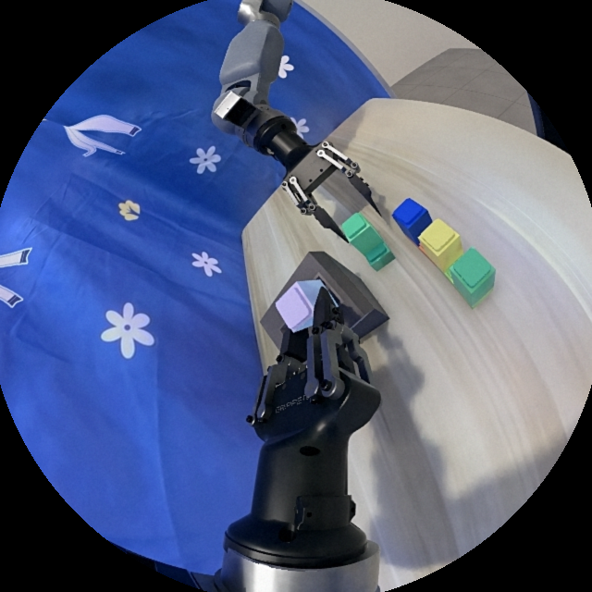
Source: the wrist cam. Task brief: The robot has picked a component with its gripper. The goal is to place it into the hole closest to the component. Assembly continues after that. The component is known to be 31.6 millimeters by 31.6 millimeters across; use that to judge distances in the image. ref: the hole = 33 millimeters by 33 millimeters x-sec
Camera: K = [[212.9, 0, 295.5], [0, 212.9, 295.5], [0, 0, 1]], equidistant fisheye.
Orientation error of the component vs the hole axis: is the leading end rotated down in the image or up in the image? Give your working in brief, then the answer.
Leading end at (318, 302)
30 mm back along its center line: (300, 306)
If it were straight, that would be at (299, 309)
The difference has a component of 1.9 px up in the image
At about 1.15 px/mm, that's 1.9 / 1.15 = 1.7 mm
Its rear end leans asin(1.7 / 30) = 3° that way, so its leading end points down in the image
Final answer: Down

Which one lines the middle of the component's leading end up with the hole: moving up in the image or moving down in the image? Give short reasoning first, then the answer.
Leading end at (318, 302), hole at (319, 299)
Gap along the axis ≈ 3.6 mm
Pushed straight in, it lands at (320, 301)
Its miss has a component of 2.5 px down in the image
Scale that way ≈ 1.01 px/mm
Offset = 2.5 / 1.01 = 2.5 mm
Final answer: Up

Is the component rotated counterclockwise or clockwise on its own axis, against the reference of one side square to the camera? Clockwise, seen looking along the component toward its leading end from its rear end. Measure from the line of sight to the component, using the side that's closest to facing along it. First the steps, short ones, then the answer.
Across its leading end, its midline runs from (309, 289) to (327, 315)
Square to the camera, that would run from (314, 286) to (322, 317)
So it's rolled about 23° counterclockwise
Final answer: Counterclockwise

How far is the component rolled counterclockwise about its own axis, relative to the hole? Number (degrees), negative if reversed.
-5
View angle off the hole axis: 36°
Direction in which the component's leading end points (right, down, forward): [0.61, -0.10, 0.79]
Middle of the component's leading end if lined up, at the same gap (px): (317, 299)
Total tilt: 5°
